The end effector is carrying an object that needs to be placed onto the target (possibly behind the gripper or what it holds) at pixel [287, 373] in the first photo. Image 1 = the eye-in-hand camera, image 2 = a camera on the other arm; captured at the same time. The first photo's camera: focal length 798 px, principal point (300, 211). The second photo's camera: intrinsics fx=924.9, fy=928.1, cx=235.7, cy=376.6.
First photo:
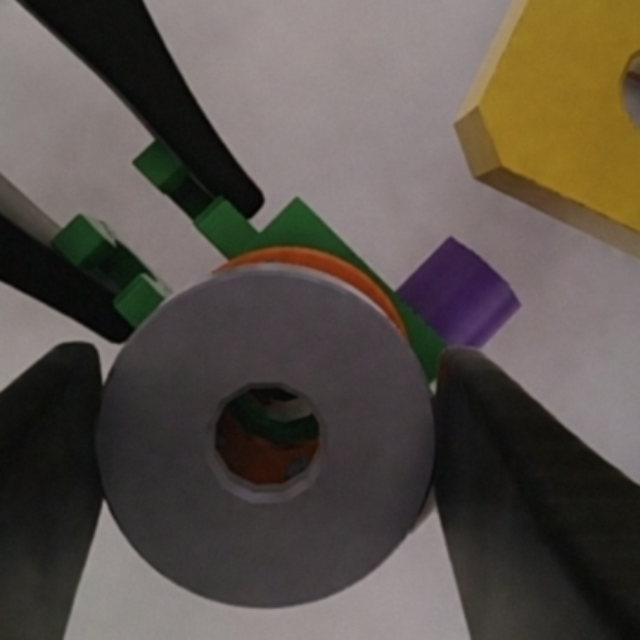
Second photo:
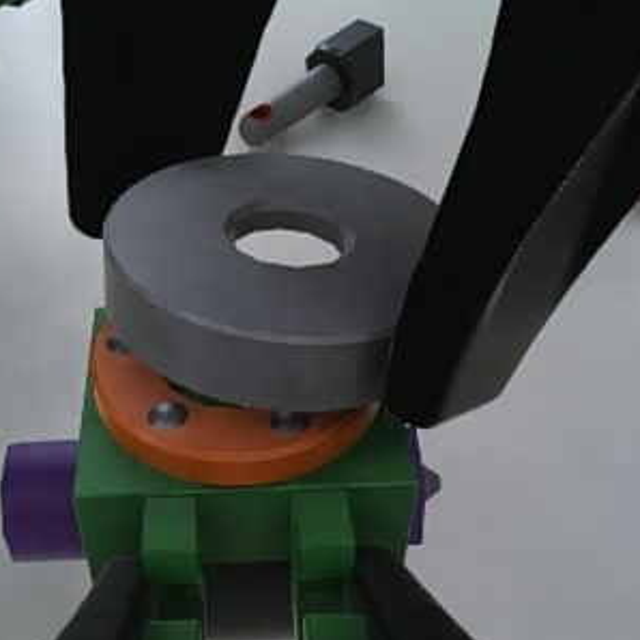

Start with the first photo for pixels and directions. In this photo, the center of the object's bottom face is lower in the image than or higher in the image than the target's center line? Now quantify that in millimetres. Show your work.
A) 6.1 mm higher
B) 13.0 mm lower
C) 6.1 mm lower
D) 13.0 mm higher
Leading end at (268, 419), target at (287, 373)
Gap along the axis ≈ 5.0 mm
Pushed straight on, it lands at (268, 413)
Its miss has a component of 40.0 px down in the image
Scale that way ≈ 6.54 px/mm
Offset = 40.0 / 6.54 = 6.1 mm
So: C

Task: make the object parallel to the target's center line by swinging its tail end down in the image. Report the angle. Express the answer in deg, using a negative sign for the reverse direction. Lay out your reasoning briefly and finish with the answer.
Leading end at (268, 419)
10 mm back along its center line: (266, 441)
If it were straight, that would be at (267, 431)
The difference has a component of 10.4 px down in the image
At about 7.49 px/mm, that's 10.4 / 7.49 = 1.4 mm
Its tail end leans asin(1.4 / 10) = 8° that way, so its leading end points up in the image
So: -8
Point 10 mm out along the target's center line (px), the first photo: (287, 381)
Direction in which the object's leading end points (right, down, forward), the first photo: [-0.02, -0.05, 1.00]
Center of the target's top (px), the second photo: (236, 342)
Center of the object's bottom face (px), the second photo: (281, 300)
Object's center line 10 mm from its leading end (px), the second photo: (289, 234)
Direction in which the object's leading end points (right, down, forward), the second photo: [-0.06, 0.79, 0.61]
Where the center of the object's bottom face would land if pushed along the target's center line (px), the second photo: (281, 329)

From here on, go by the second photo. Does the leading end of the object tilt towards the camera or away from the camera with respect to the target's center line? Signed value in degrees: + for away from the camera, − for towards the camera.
-6
